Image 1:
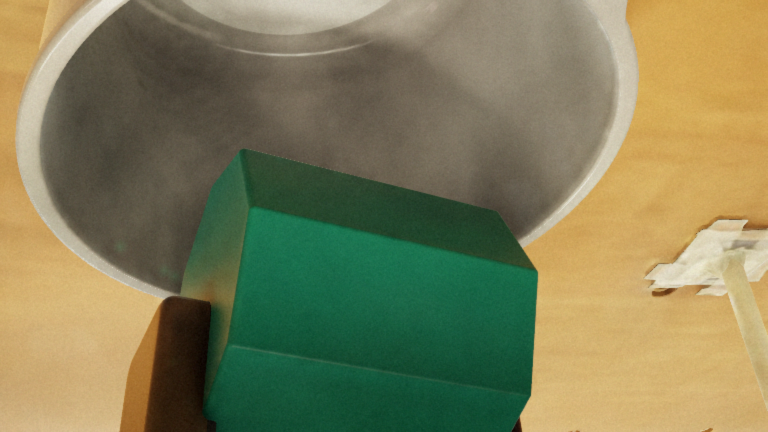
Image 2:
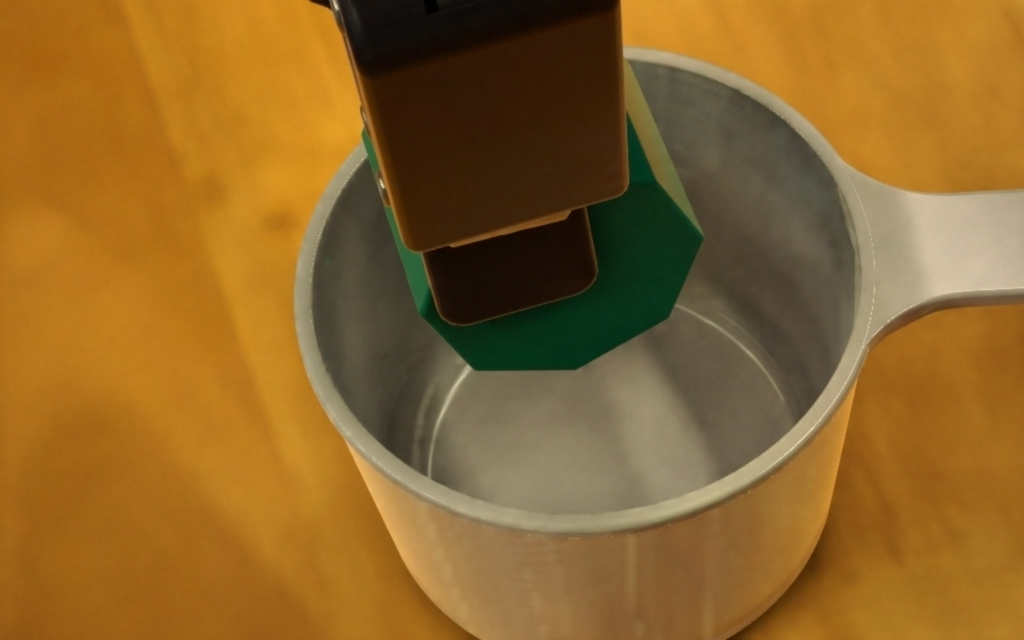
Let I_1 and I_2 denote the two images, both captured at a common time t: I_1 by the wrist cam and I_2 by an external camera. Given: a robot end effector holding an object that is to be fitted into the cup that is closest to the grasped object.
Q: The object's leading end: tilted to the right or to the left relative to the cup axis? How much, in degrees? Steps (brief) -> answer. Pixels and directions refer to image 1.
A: Leading end at (355, 197)
30 mm back along its center line: (330, 414)
If it were straight, that would be at (393, 395)
The difference has a component of 67.0 px to the left
At about 8.02 px/mm, that's 67.0 / 8.02 = 8.4 mm
Its tail end leans asin(8.4 / 30) = 16° that way, so its leading end points to the right
Answer: 16 degrees right
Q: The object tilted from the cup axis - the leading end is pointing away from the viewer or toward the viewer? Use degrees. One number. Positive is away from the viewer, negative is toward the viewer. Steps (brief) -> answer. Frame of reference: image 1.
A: If it were straight, the object would be seen about 54° from end-on
It's seen about 70° from end-on
Its tail end leans 70 - 54 = 16° away from the viewer, so its leading end points toward the viewer
Answer: -16
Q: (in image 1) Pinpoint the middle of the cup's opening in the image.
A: (341, 165)
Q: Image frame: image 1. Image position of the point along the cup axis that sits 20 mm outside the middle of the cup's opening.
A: (363, 284)
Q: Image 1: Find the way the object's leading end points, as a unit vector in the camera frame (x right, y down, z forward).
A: [0.10, -0.94, 0.33]
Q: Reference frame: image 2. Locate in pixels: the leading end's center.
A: (586, 254)
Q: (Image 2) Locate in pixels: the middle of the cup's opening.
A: (584, 272)
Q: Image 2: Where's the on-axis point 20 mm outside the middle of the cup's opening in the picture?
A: (574, 193)
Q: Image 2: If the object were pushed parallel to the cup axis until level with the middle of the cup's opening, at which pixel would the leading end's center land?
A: (589, 276)
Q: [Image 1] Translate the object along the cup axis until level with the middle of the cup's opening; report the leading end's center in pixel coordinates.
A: (349, 164)
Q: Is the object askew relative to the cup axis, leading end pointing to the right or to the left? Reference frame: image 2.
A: right
